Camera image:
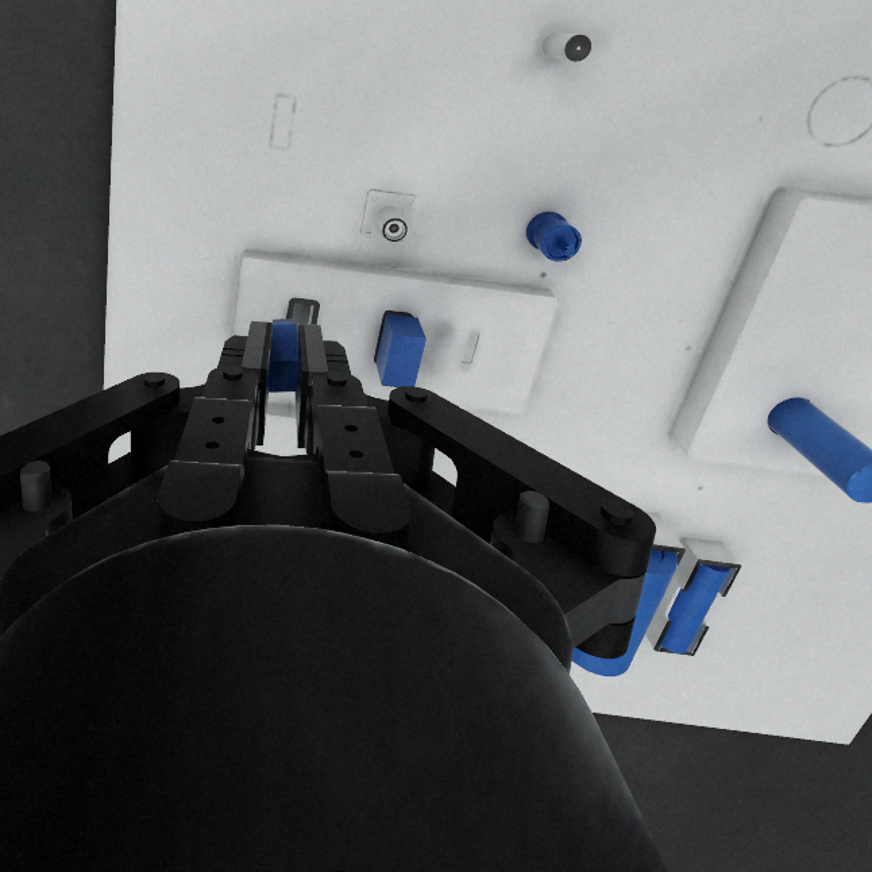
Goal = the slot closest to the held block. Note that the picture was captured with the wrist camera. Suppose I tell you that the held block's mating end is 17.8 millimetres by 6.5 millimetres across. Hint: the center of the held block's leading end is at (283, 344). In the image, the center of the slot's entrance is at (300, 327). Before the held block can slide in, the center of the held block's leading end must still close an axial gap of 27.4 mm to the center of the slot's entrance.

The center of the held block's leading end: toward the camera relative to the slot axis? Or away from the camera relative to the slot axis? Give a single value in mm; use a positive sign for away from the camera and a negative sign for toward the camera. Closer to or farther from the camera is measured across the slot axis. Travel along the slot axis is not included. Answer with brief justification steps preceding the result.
Leading end at (283, 344), slot at (300, 327)
Gap along the axis ≈ 27.4 mm
Pushed straight in, it lands at (284, 308)
Its miss has a component of 18.7 px toward the camera
Scale that way ≈ 2.41 px/mm
Offset = 18.7 / 2.41 = 7.8 mm
Answer: -7.8
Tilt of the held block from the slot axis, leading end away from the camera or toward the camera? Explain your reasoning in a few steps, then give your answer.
If it were straight, the held block would be seen about 29° from end-on
It's seen about 20° from end-on
Its rear end leans 29 - 20 = 9° toward the camera, so its leading end points away from the camera
Answer: away
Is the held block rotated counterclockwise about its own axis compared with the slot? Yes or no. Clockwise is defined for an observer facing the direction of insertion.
yes
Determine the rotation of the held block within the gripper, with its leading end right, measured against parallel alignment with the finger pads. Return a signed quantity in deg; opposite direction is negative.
0
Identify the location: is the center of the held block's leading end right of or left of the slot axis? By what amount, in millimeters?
left, 5.9 mm
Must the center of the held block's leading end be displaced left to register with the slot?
no
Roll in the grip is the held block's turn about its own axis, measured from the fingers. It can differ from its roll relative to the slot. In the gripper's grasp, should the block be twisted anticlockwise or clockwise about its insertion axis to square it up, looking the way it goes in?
Clockwise
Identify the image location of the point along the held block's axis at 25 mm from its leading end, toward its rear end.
(283, 374)
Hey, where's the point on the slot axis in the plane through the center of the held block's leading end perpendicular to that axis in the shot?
(301, 365)
